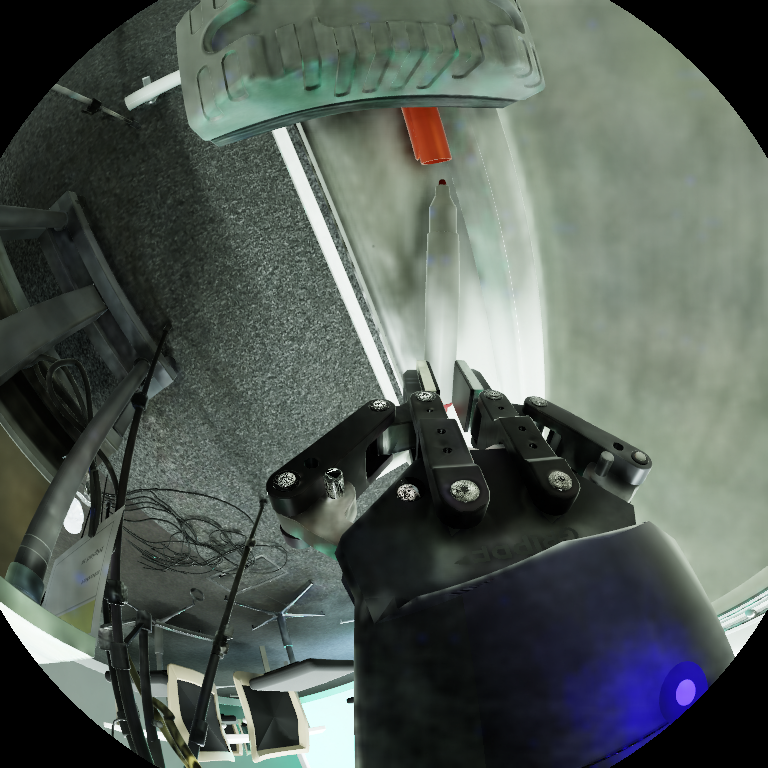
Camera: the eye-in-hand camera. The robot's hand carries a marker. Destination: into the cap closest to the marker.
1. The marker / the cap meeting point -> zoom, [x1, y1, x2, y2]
[410, 140, 510, 240]
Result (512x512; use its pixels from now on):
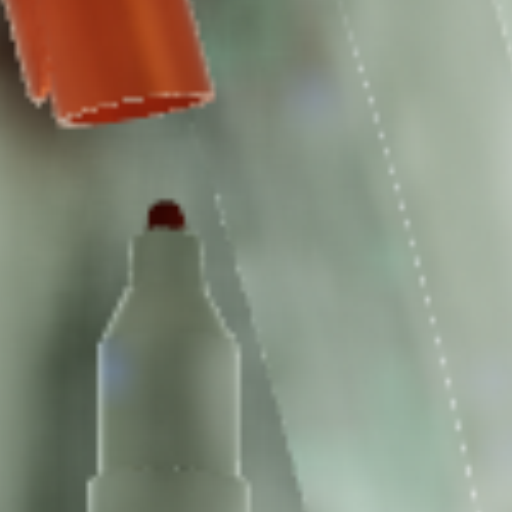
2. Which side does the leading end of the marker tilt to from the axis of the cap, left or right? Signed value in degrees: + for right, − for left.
10
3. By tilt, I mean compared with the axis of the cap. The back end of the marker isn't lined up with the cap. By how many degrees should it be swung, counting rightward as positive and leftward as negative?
+10°
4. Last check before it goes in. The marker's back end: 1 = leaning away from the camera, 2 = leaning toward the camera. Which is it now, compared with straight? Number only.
2
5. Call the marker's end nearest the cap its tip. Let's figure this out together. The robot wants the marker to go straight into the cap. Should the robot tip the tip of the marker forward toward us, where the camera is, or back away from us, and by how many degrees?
Forward toward us, 16 degrees.
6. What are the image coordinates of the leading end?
[165, 202]
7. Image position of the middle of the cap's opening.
[136, 109]
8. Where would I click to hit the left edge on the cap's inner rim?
[67, 122]
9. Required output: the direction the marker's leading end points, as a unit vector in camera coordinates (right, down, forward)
[0.00, -0.95, -0.31]
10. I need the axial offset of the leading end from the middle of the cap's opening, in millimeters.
10
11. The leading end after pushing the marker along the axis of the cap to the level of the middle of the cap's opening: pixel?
[142, 108]
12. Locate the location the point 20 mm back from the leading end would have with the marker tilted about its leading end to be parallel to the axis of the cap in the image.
[206, 388]
